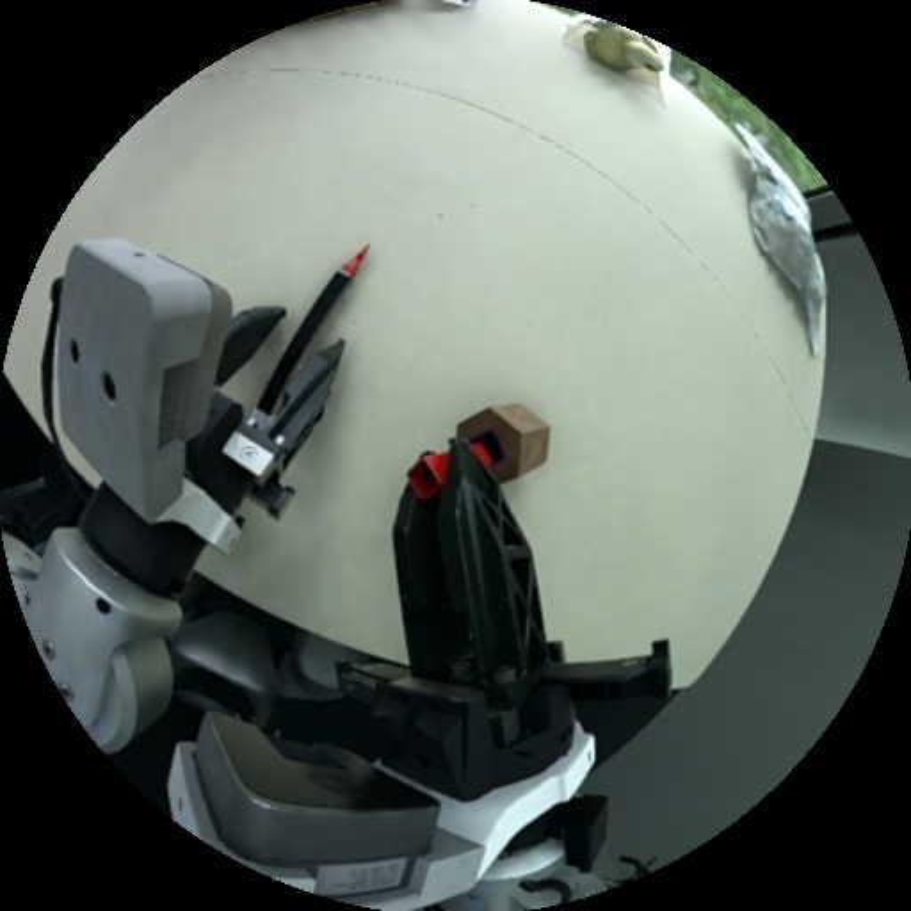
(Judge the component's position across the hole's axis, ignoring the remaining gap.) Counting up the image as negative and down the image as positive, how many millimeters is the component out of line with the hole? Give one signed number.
+2.6 mm

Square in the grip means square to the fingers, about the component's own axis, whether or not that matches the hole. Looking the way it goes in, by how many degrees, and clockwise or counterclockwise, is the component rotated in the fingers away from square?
It's rotated 12° counterclockwise away from square.

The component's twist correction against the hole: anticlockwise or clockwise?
The twist correction is clockwise.

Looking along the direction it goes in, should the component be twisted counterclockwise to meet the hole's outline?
No.
